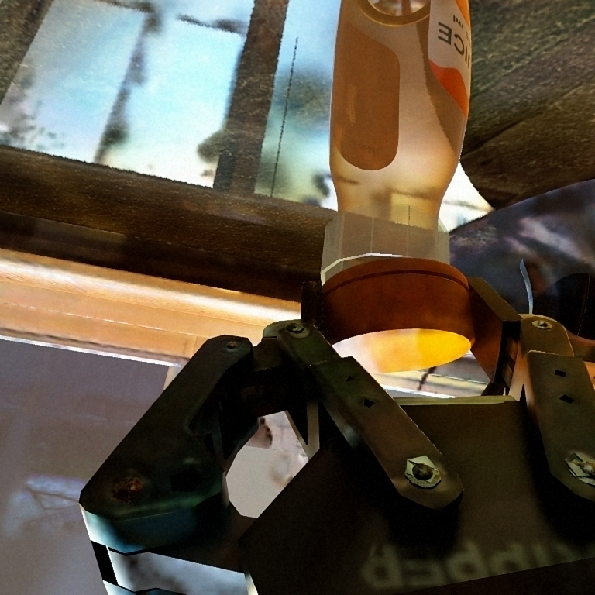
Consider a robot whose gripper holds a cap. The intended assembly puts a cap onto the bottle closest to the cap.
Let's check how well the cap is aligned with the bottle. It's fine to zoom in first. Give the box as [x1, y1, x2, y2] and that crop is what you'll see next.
[260, 150, 510, 400]
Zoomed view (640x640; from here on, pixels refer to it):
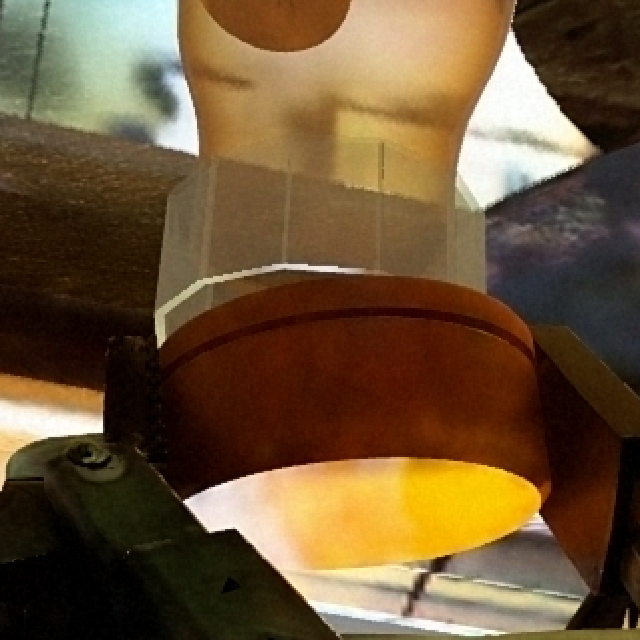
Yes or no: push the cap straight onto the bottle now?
No. Tilt the cap's tail end 7° left, pivoting on its leading end. Shift the cap 3 mm left and 1 mm away from the camera. Then slide it straight on.
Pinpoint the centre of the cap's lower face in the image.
(333, 365)
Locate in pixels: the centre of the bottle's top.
(313, 343)
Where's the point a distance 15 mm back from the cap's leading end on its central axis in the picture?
(343, 462)
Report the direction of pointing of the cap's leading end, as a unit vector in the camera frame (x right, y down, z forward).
[0.00, -0.90, 0.43]
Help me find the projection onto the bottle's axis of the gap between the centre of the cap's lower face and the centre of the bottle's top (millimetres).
4
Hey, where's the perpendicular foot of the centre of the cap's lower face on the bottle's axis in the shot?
(312, 367)
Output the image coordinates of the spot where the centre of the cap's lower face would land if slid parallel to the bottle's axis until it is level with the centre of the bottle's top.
(334, 342)
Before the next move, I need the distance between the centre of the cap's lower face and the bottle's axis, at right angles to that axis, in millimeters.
3
